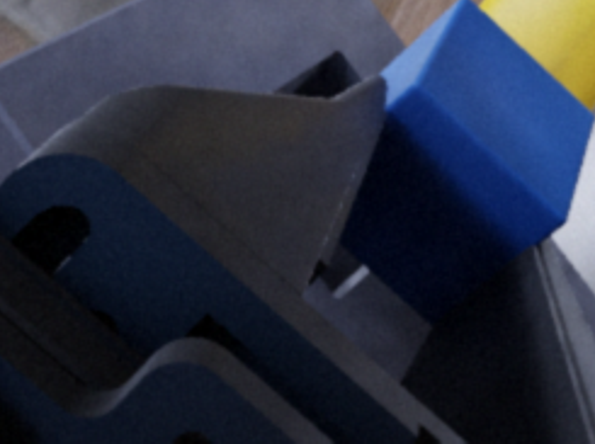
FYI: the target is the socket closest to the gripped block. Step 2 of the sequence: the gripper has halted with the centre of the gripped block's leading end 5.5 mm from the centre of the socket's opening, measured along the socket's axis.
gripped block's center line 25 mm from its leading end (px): (510, 103)
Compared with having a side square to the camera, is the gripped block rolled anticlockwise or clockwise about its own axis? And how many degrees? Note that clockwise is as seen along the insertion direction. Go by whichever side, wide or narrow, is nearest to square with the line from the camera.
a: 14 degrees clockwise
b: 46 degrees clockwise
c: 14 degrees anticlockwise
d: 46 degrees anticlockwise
c
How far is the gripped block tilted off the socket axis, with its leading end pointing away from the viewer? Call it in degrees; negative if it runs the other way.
-11
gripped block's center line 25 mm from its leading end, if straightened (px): (501, 125)
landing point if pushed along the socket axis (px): (368, 224)
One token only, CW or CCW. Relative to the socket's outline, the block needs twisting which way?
CW
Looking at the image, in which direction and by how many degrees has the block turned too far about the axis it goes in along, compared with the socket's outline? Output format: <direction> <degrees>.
counterclockwise 14
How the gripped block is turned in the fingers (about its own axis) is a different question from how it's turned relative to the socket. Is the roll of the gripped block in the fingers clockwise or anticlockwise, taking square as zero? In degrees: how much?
0 degrees
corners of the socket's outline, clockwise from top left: (212, 130), (338, 49), (450, 197), (337, 300)
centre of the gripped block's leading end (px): (390, 208)
